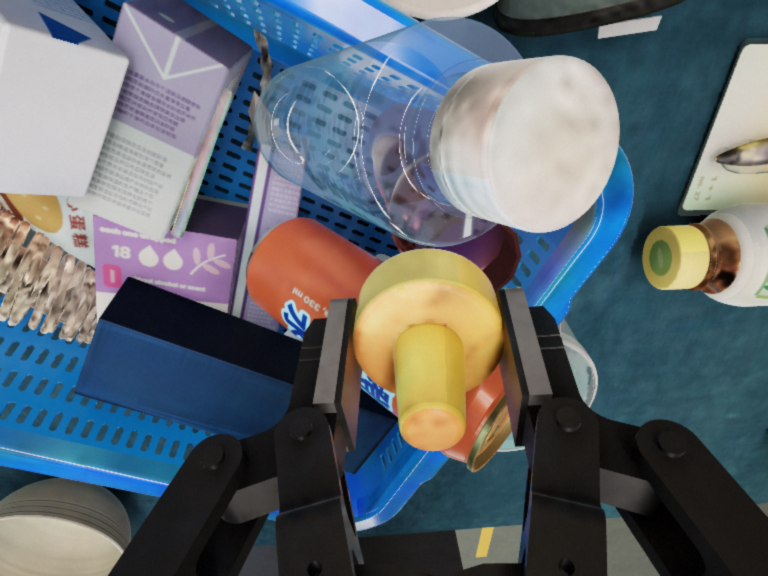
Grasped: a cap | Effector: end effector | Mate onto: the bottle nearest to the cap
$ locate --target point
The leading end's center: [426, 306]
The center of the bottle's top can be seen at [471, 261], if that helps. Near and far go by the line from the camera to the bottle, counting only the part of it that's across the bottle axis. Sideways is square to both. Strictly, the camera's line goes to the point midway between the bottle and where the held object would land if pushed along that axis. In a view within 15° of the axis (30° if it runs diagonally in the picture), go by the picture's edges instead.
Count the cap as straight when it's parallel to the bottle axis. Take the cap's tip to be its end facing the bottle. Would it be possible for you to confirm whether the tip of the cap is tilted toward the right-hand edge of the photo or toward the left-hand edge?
It is tilted toward the right-hand edge.

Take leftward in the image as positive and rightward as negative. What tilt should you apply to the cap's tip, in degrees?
6°

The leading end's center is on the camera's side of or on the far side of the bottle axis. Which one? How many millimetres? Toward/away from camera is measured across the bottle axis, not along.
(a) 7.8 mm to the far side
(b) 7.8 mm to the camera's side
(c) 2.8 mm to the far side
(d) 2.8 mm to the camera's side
b

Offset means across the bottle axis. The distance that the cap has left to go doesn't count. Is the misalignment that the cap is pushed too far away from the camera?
No

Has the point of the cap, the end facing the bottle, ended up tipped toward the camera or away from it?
Away from it

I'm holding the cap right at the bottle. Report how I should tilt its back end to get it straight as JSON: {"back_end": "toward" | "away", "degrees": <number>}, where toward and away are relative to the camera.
{"back_end": "away", "degrees": 3}
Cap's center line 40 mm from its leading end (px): [431, 405]
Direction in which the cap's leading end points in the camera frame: [0.04, -0.53, 0.84]
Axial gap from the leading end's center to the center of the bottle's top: 27.3 mm
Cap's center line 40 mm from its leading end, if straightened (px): [452, 406]
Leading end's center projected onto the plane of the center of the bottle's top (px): [414, 261]
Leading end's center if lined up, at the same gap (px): [492, 305]
